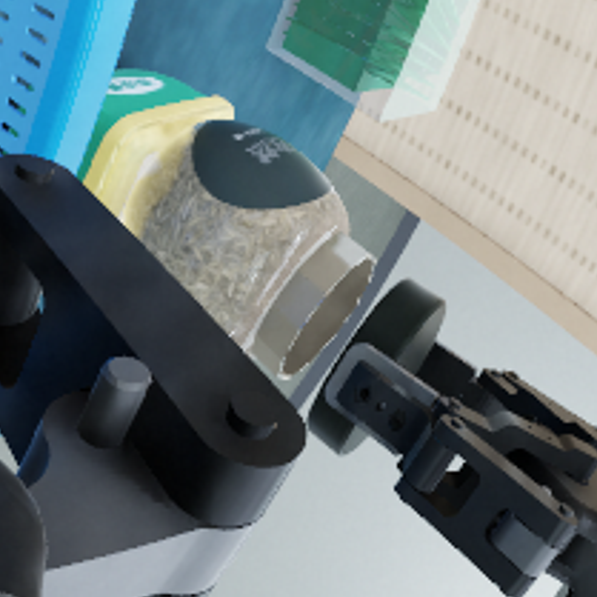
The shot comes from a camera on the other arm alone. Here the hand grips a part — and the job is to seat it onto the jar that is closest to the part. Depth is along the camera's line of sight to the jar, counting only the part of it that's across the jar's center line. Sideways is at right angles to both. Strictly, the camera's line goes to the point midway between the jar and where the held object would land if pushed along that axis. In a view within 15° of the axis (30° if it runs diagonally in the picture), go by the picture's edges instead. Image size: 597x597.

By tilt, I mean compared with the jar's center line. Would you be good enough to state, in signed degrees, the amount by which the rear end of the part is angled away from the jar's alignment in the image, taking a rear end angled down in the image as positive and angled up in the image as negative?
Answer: -5°

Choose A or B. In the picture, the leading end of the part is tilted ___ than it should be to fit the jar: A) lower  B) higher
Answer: A

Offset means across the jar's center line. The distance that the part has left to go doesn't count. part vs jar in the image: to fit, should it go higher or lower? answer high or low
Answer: high

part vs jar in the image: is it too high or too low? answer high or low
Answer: low

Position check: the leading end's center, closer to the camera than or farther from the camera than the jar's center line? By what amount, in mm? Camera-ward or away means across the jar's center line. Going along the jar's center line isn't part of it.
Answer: Unclear from this view: somewhere between 20.0 mm closer and 1.0 mm farther. I'd look again from closer, or from another side.

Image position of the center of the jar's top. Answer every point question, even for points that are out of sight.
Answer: [329, 318]

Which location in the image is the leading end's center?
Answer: [359, 354]

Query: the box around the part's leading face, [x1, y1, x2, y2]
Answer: [304, 276, 409, 428]

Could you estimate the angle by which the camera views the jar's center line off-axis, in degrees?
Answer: 76

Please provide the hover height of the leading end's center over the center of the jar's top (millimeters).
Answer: 21.0

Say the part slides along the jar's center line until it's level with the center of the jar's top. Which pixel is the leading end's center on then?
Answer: [323, 321]
